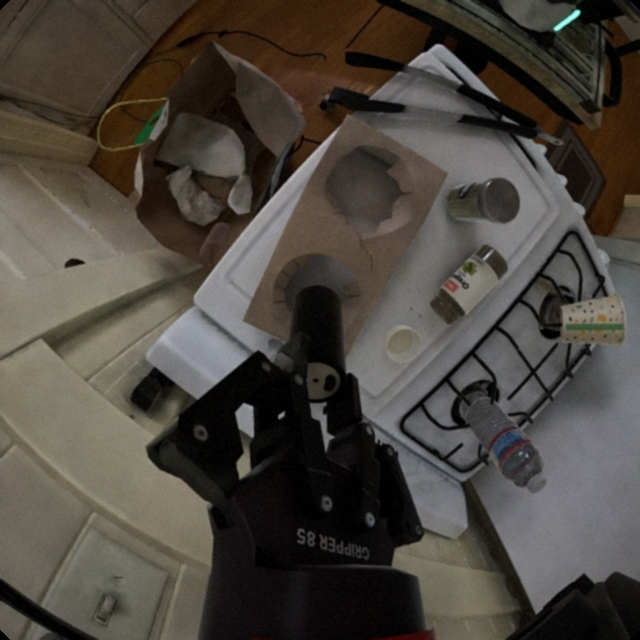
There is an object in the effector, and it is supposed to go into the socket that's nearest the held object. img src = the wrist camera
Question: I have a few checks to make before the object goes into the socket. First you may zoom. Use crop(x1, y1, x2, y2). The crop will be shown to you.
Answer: crop(180, 170, 410, 400)
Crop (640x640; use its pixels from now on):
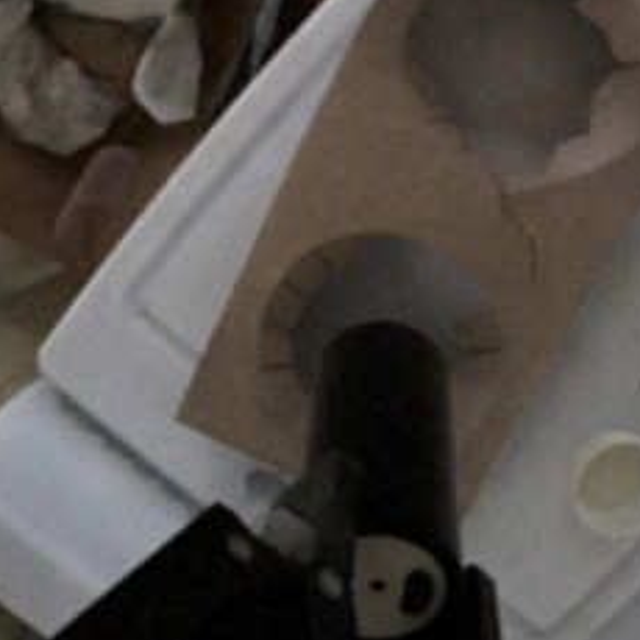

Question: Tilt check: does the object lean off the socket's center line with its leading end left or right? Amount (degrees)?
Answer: 2° right

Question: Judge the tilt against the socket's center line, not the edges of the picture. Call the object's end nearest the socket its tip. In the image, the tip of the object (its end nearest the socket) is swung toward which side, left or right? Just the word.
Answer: right

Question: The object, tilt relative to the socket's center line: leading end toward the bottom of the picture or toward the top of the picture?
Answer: up

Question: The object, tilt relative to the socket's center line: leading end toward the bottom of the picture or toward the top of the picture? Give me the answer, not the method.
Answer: up

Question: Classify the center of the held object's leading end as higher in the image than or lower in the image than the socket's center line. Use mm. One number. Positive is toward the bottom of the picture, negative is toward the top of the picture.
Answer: 1.1

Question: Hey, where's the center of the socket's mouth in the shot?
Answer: [381, 356]

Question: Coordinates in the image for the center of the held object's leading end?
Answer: [382, 380]

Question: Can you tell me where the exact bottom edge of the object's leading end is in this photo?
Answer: [383, 438]

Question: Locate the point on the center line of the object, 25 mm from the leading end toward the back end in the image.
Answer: [381, 424]

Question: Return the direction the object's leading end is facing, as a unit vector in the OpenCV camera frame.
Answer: [0.01, -0.52, 0.86]

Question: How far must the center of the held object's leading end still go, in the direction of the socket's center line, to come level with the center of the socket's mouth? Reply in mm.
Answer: Unclear when looking along the axis: about 2 to 31 mm. A look from the side would help.

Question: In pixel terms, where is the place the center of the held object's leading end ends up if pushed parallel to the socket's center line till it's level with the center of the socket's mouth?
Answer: [381, 359]
